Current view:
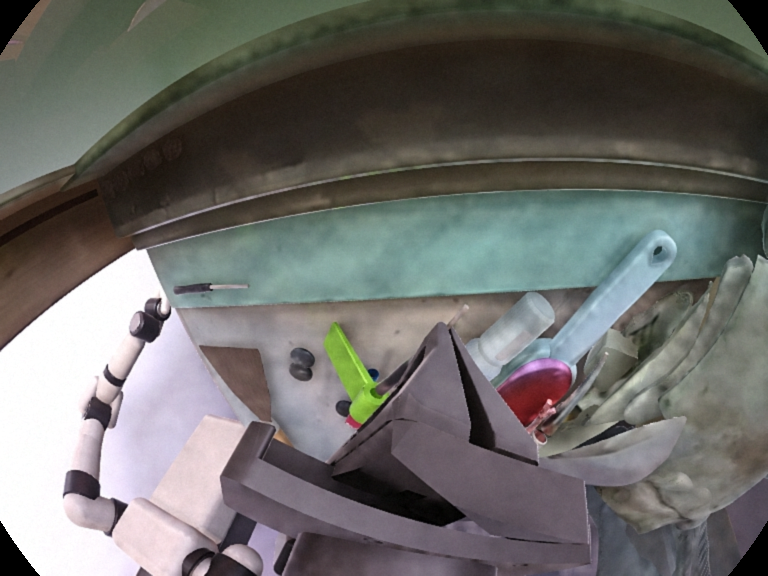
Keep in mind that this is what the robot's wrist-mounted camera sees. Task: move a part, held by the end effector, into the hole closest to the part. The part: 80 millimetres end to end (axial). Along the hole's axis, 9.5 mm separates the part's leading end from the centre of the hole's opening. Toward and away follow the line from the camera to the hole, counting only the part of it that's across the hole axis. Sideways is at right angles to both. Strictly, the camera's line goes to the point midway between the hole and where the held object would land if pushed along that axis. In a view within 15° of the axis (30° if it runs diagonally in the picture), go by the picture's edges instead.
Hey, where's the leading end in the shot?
[380, 390]
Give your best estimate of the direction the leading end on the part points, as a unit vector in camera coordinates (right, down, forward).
[-0.54, 0.61, 0.58]
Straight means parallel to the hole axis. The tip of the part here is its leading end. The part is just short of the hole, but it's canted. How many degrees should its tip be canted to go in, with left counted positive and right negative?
-11.5°
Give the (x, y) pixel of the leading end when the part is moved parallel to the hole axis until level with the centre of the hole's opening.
[374, 398]
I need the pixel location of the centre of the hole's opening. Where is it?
[376, 393]
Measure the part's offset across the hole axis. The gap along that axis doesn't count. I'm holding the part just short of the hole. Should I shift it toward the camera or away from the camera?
I should shift it away from the camera.
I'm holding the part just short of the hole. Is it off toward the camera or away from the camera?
It's off toward the camera.
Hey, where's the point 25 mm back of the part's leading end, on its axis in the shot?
[405, 372]
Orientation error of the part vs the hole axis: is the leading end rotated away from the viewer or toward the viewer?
away
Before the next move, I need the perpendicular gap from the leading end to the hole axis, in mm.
4.8
